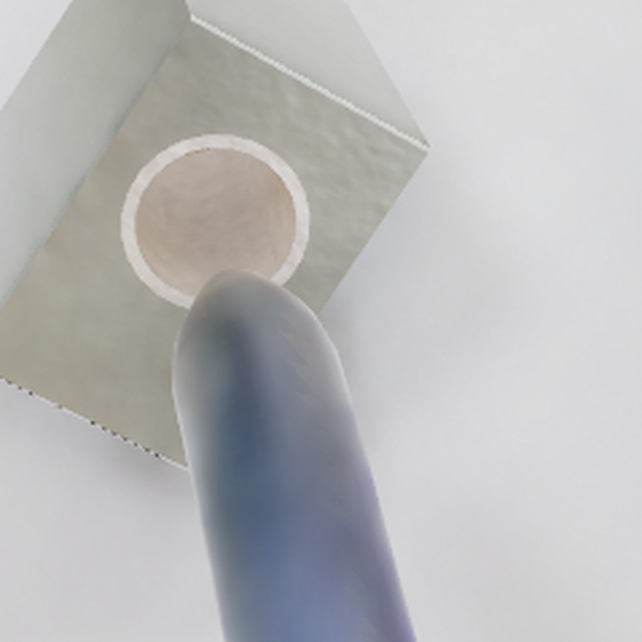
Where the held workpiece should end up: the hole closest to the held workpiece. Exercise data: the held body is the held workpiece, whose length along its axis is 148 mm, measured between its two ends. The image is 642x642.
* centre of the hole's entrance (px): [216, 224]
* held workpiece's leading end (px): [236, 301]
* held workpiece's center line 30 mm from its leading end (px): [294, 529]
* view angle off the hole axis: 29 degrees
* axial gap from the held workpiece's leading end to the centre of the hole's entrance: 22.5 mm
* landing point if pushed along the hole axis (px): [199, 177]
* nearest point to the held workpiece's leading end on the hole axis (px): [255, 354]
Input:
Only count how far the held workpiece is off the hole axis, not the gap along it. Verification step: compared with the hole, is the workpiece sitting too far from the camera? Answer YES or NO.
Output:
NO
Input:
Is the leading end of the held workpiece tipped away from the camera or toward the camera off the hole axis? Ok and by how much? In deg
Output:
away, 1 degree
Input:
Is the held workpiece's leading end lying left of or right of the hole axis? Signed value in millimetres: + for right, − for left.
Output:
-0.2
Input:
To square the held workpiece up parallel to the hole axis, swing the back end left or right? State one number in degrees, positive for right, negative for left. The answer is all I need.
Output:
1
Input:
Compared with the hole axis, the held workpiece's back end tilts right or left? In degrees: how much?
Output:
left, 1 degree
